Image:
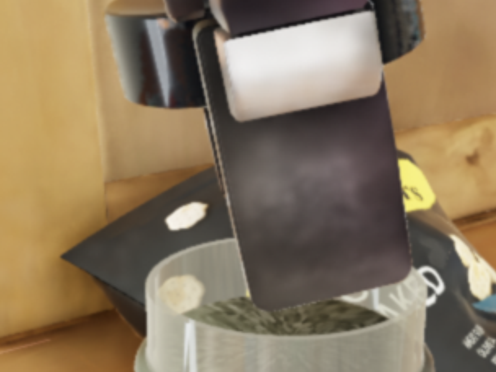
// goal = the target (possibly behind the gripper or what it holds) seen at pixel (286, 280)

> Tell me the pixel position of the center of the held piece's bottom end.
[274, 60]
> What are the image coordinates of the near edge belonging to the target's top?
[286, 339]
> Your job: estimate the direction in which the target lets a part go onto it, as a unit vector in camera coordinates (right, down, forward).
[-0.03, 0.93, 0.36]
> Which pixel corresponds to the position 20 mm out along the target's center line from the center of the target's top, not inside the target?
[289, 144]
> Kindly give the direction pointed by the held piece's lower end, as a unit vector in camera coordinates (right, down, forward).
[0.19, 0.90, 0.40]
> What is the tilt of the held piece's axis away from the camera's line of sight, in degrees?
78.1°
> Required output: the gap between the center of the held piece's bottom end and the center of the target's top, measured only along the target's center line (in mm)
28.9 mm
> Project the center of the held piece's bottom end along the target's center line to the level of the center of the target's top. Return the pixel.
[271, 247]
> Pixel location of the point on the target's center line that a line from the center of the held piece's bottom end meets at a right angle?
[290, 79]
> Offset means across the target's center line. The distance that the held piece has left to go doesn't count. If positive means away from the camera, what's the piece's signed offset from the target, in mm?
+14.1 mm
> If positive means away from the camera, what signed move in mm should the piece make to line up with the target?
-14.1 mm
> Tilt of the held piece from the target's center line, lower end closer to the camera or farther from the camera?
Farther
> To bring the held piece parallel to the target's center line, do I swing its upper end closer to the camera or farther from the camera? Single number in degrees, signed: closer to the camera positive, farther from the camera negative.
-2.5
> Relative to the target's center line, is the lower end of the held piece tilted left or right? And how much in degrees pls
Right, 12.4°
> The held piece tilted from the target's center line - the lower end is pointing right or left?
Right
